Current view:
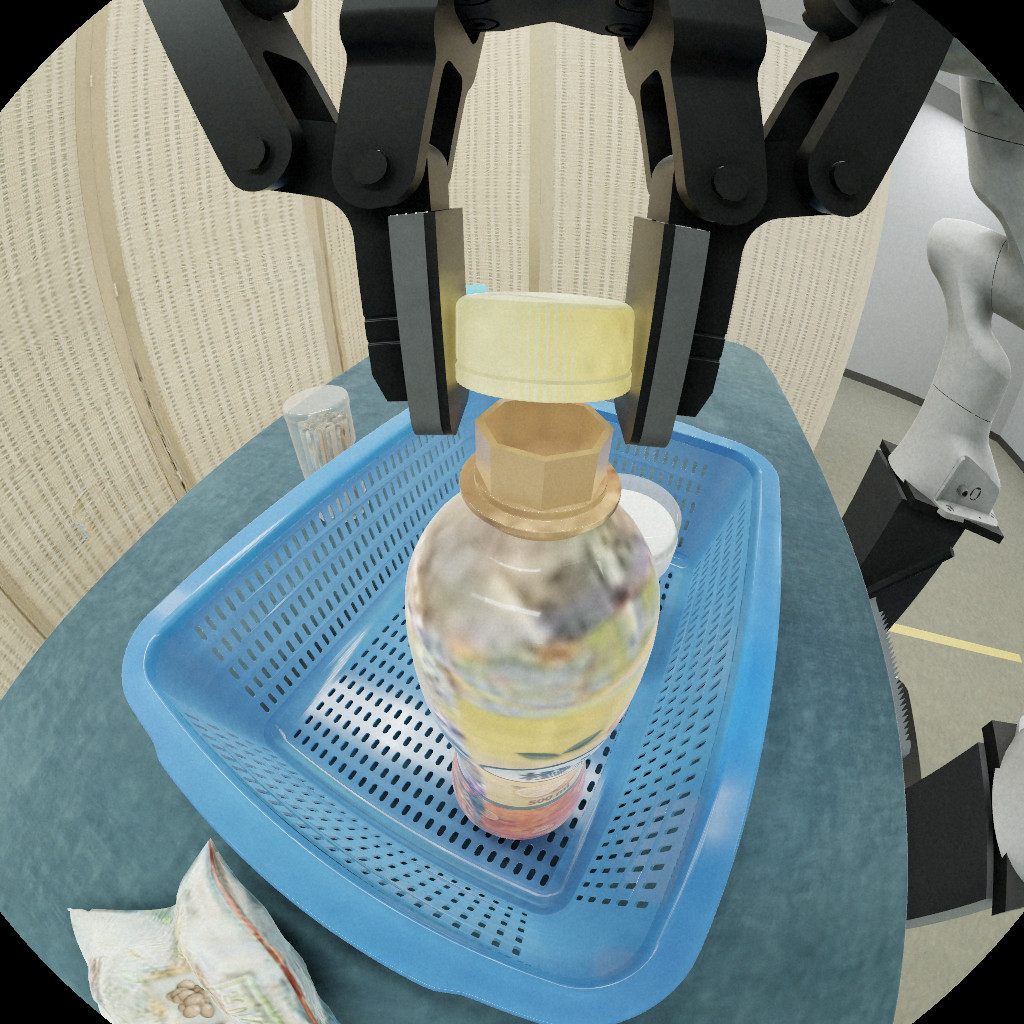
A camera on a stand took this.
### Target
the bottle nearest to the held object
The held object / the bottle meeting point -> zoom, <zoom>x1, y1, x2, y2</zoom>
<zoom>430, 280, 710, 560</zoom>
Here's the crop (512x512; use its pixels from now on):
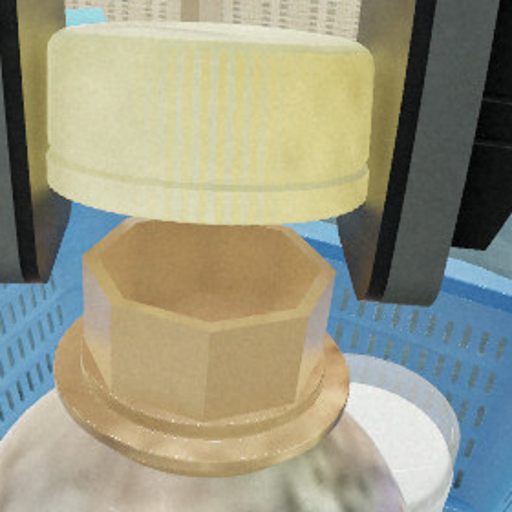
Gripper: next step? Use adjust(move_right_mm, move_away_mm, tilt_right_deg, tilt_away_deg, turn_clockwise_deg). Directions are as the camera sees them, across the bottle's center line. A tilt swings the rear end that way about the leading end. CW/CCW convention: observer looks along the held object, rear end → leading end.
adjust(0.8, -1.8, 1, -9, 0)
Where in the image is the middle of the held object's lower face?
(207, 178)
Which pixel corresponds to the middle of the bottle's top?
(209, 261)
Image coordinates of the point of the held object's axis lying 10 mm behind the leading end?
(211, 75)
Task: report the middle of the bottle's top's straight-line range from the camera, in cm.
8.1 cm
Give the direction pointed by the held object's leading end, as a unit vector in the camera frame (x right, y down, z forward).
[-0.02, 0.85, 0.52]
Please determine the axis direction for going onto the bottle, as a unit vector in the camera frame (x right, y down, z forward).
[-0.03, 0.76, 0.65]
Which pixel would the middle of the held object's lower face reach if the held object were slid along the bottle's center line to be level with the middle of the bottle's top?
(202, 252)
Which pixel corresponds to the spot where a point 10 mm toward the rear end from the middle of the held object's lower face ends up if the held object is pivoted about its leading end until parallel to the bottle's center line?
(213, 79)
